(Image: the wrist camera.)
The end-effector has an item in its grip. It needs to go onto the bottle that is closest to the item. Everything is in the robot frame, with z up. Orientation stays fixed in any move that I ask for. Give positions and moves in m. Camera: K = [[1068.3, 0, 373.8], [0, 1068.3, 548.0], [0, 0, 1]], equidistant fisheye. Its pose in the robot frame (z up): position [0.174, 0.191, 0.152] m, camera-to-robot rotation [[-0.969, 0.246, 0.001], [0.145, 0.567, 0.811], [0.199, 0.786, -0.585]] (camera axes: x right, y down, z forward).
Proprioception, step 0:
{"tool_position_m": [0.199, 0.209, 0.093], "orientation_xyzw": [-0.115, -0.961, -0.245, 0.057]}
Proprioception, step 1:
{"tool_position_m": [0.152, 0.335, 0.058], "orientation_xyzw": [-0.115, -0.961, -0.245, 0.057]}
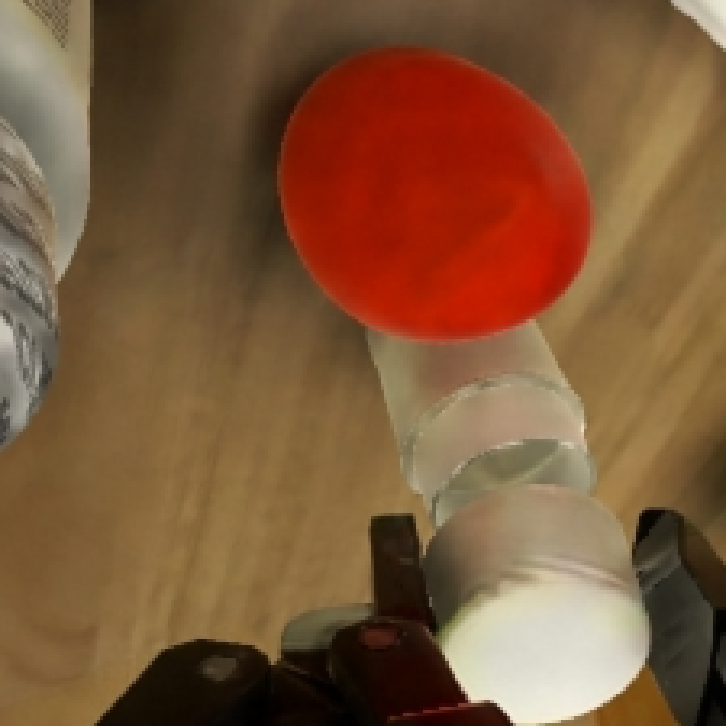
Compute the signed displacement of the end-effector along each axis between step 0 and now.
[-0.047, 0.126, -0.035]
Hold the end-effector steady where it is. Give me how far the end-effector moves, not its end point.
[0.000, 0.000, 0.000]
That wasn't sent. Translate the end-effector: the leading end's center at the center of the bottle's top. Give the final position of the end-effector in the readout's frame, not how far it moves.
[0.149, 0.338, 0.043]
